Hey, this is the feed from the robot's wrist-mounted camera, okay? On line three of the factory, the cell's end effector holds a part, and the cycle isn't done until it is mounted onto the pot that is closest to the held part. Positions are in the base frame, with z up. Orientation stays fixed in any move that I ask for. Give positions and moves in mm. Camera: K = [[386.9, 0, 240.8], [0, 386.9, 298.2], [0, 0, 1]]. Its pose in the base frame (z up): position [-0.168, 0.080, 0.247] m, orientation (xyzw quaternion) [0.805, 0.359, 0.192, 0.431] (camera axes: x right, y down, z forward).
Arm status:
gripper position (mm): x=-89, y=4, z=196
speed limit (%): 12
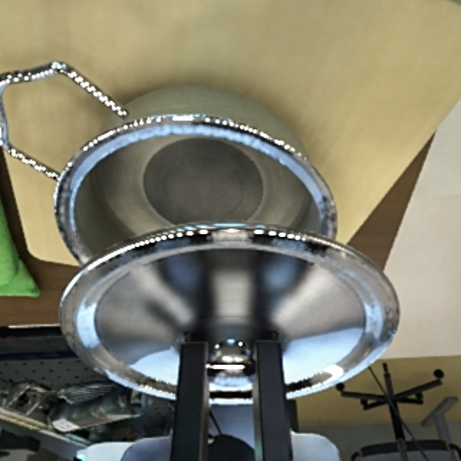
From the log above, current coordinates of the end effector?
x=-89, y=4, z=196

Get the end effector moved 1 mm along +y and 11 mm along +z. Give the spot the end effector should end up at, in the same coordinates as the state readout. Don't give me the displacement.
x=-89, y=5, z=207

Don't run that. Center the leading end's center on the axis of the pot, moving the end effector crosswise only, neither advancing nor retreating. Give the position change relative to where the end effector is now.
x=-8, y=-9, z=0
